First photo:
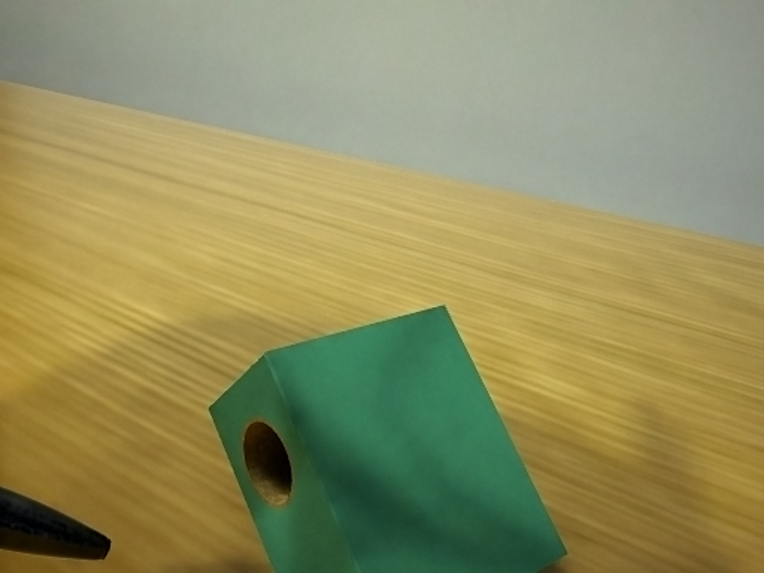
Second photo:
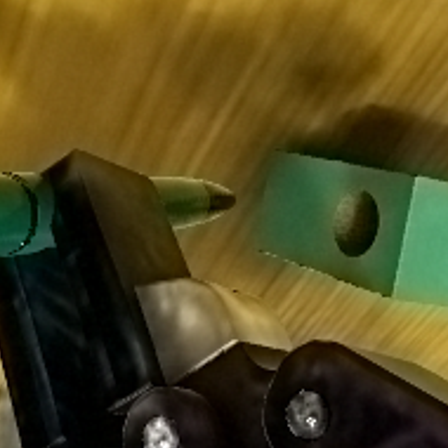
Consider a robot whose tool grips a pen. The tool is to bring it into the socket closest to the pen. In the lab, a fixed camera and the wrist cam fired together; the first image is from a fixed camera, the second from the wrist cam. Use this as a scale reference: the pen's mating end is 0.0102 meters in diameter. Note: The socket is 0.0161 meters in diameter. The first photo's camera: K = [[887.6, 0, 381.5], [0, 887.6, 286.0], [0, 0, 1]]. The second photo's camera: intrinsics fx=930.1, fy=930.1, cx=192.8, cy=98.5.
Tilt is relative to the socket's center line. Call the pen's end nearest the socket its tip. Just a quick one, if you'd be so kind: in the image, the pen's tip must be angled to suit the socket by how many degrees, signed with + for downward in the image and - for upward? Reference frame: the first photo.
-36°
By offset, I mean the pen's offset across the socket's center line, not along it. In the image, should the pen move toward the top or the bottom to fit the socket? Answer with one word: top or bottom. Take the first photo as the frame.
top
